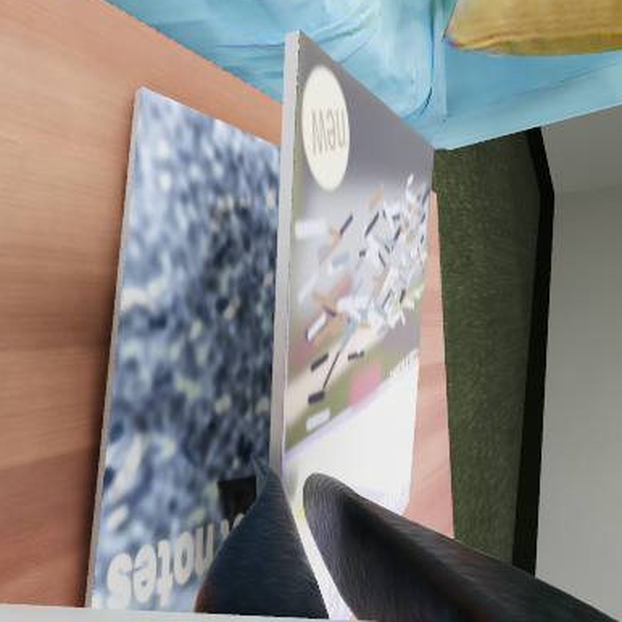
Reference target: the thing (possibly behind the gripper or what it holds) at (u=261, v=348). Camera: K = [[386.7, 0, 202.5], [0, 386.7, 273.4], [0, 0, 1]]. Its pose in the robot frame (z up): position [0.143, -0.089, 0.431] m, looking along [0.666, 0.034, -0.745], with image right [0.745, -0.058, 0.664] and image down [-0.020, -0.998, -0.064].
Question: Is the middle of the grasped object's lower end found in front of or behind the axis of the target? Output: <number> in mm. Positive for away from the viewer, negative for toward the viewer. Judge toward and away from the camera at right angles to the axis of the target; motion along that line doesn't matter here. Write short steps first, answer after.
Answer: Leading end at [367, 365], target at [261, 348]
Gap along the axis ≈ 57.3 mm
Pushed straight on, it lands at [280, 355]
Its miss has a component of 19.8 px away from the viewer
Scale that way ≈ 1.0 px/mm
Offset = 19.8 / 1.0 = 19.8 mm
Answer: 19.8
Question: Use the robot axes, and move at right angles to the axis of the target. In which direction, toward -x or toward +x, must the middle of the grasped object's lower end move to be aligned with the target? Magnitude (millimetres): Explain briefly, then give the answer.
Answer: Move toward the bottom of the picture ≈ -3.3 mm, along [-0.22, -0.98, 0.00]
Move away from the viewer ≈ -19.7 mm, along [0.98, -0.22, 0.00]
x: -3.3 × -0.22 + -19.7 × 0.98 = -18.6 mm
Answer: -x, 18.6 mm
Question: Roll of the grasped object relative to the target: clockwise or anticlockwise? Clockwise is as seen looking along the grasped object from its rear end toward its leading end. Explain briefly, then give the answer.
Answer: Across its leading end, its midline runs from [354, 587] to [383, 112]
Matched to the target, that would run from [339, 612] to [395, 126]
So it's rolled about 10° anticlockwise
Answer: Anticlockwise
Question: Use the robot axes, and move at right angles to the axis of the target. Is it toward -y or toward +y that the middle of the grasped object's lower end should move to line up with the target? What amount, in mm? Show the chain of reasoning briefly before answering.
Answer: Move toward the bottom of the picture ≈ -3.3 mm, along [-0.22, -0.98, 0.00]
Move away from the viewer ≈ -19.7 mm, along [0.98, -0.22, 0.00]
y: -3.3 × -0.98 + -19.7 × -0.22 = 7.6 mm
Answer: +y, 7.6 mm
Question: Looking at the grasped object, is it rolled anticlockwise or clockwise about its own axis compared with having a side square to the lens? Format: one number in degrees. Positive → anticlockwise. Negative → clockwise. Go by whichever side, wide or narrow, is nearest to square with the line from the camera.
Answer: 18
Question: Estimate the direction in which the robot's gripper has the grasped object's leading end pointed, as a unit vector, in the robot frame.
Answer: [-0.13, 0.15, -0.98]
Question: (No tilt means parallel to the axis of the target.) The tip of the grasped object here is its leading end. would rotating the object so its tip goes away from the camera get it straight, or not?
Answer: yes
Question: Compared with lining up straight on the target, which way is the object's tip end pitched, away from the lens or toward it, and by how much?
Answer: Toward the lens, 9°
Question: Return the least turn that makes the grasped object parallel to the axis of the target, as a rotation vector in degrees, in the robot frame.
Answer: [-8, -7, 0]
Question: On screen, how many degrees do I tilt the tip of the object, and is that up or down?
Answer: 7°, down
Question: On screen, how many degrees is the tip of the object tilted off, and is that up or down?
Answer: 7°, up
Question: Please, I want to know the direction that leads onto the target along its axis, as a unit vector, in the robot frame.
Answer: [0.00, 0.00, -1.00]
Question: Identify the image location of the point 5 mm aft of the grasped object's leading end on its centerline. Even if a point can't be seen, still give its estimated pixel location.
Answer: [377, 367]
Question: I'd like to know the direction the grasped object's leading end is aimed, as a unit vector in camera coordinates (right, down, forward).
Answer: [-0.75, -0.08, 0.65]
